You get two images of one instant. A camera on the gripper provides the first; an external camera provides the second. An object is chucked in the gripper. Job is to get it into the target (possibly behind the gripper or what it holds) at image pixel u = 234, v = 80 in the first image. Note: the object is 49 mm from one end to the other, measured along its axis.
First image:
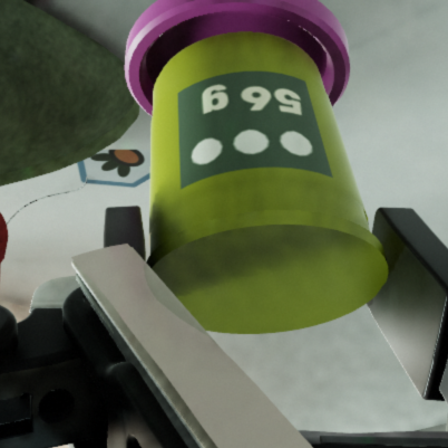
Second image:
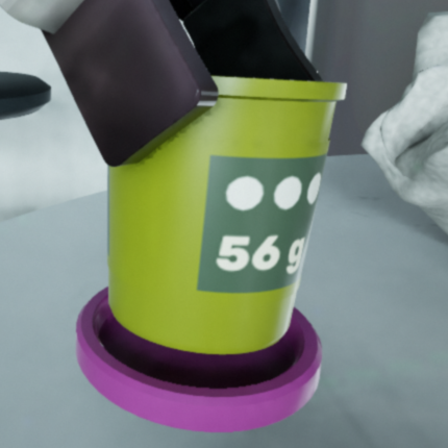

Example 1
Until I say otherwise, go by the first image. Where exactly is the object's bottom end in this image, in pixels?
(235,88)

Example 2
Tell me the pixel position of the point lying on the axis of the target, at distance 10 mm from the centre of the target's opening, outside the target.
(233,116)

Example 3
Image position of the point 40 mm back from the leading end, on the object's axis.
(249,244)

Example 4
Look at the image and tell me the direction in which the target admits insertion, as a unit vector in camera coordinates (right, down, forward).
[0.11, -0.88, 0.47]

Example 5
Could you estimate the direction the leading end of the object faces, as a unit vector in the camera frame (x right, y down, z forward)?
[0.00, -0.87, 0.50]

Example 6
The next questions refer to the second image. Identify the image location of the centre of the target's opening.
(195,322)

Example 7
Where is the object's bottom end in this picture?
(196,312)

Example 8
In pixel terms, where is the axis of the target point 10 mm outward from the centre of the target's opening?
(197,278)

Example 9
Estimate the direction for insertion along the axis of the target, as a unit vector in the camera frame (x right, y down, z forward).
[-0.01, 0.97, 0.25]

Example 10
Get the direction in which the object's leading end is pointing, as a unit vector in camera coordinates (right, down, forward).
[-0.05, 0.99, 0.15]

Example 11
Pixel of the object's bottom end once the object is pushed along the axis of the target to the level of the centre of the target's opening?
(195,321)

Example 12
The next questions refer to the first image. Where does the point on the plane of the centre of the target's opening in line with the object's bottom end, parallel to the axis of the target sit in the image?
(235,80)

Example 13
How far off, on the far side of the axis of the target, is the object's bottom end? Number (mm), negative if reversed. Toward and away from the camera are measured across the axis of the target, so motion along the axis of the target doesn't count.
0.0

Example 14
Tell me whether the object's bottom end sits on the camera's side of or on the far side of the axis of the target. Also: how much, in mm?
0.0 mm

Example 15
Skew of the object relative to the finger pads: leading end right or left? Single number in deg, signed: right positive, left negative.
0

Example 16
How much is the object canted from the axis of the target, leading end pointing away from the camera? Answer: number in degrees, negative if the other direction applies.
1

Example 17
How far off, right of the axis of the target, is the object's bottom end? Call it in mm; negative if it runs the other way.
0.2

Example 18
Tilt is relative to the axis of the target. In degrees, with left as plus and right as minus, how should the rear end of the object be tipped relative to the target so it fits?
+6°

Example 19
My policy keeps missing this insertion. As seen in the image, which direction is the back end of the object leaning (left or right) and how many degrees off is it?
Right, 6 degrees
